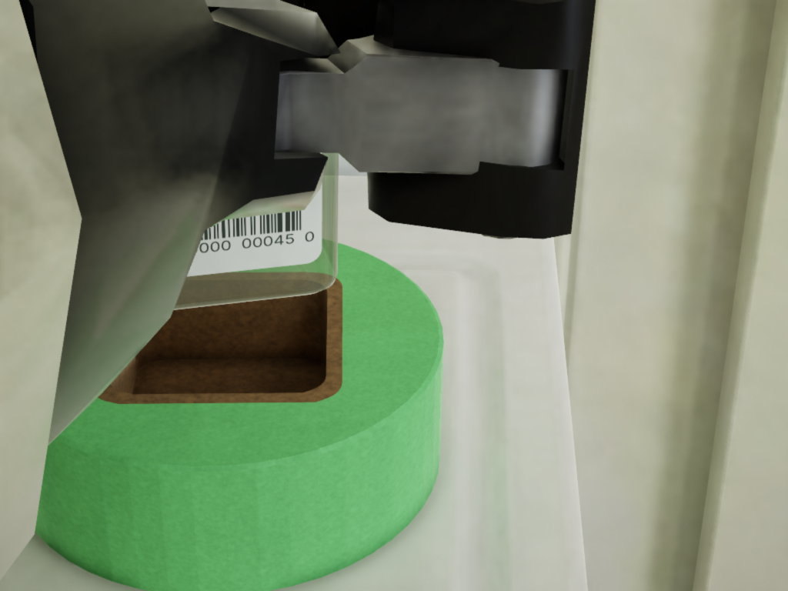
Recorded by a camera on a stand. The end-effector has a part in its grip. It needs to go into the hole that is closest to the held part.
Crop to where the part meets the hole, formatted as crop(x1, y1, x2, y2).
crop(0, 40, 440, 480)
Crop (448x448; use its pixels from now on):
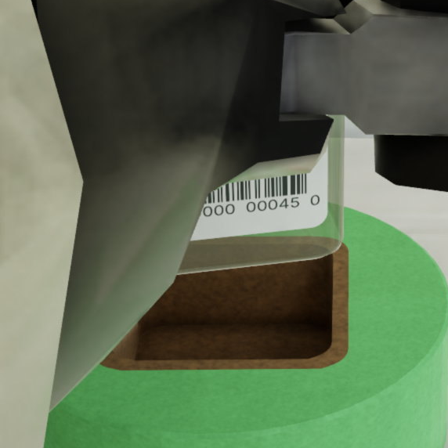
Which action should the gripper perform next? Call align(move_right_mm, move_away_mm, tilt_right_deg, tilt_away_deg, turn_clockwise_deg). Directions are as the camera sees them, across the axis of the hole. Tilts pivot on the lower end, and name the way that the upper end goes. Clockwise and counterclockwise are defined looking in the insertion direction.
align(0.4, -0.2, -1, -1, 14)
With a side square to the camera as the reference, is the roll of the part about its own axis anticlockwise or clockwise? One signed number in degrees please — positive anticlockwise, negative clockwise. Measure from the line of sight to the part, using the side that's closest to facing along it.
+9
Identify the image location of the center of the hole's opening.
(227, 298)
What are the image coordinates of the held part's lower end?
(221, 221)
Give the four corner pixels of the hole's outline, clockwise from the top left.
(134, 244), (333, 243), (331, 358), (107, 360)
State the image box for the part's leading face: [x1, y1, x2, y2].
[104, 165, 346, 285]
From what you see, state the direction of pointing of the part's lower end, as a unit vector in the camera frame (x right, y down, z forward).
[-0.02, 0.87, 0.50]
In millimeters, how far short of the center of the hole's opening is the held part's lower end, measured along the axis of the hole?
18 mm
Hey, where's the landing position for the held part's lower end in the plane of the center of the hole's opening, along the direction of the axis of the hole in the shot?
(225, 298)
